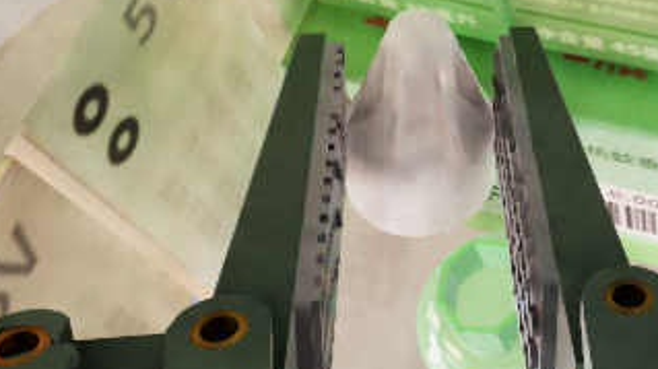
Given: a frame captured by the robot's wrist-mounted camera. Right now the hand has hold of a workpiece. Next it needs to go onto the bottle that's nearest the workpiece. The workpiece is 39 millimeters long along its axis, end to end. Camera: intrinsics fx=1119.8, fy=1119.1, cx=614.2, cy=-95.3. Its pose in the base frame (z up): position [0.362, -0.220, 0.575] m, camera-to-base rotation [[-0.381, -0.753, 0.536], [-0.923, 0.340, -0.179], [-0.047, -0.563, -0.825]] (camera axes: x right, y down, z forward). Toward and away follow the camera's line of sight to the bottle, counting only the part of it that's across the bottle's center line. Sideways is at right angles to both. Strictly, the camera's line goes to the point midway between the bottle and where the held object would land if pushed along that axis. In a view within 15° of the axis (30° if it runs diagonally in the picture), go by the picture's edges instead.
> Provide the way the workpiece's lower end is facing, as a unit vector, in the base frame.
[-0.19, 0.24, -0.95]

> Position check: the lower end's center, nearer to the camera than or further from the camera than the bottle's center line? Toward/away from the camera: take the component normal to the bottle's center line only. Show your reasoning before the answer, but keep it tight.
Lower end at (420, 174), bottle at (484, 285)
Gap along the axis ≈ 50.1 mm
Pushed straight on, it lands at (463, 256)
Its miss has a component of 35.8 px further from the camera
Scale that way ≈ 4.41 px/mm
Offset = 35.8 / 4.41 = 8.1 mm
=> Further

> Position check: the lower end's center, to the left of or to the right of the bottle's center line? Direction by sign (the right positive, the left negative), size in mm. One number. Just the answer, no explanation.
-1.2

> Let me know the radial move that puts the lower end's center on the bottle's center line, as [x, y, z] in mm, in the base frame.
[-7.9, -2.3, 0.0]

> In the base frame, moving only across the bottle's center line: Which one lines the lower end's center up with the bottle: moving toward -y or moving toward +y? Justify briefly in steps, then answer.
Move to the right ≈ 1.2 mm, along [0.14, -0.99, 0.00]
Move further from the camera ≈ -8.1 mm, along [0.99, 0.14, 0.00]
y: 1.2 × -0.99 + -8.1 × 0.14 = -2.3 mm
=> -y

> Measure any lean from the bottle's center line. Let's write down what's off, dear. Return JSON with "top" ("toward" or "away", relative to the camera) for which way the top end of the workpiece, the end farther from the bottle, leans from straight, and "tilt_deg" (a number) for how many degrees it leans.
{"top": "away", "tilt_deg": 9}

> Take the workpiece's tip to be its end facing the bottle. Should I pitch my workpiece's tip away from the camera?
Yes.

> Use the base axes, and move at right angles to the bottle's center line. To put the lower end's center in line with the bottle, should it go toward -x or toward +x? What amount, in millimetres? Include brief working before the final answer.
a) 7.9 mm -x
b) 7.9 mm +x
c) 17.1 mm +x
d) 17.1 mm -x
Move to the right ≈ 1.2 mm, along [0.14, -0.99, 0.00]
Move further from the camera ≈ -8.1 mm, along [0.99, 0.14, 0.00]
x: 1.2 × 0.14 + -8.1 × 0.99 = -7.9 mm
=> a

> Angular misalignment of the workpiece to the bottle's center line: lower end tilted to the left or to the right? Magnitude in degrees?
15° left

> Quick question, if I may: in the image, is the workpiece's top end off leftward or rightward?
It is off 15° rightward.

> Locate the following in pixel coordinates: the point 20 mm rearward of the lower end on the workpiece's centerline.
(419, 103)

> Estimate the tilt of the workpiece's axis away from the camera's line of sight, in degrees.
36

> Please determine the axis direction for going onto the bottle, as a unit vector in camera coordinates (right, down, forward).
[0.05, 0.56, 0.82]

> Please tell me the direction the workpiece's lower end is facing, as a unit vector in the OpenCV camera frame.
[-0.10, 0.76, 0.64]

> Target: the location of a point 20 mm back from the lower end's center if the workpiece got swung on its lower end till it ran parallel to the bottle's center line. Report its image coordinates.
(398, 131)
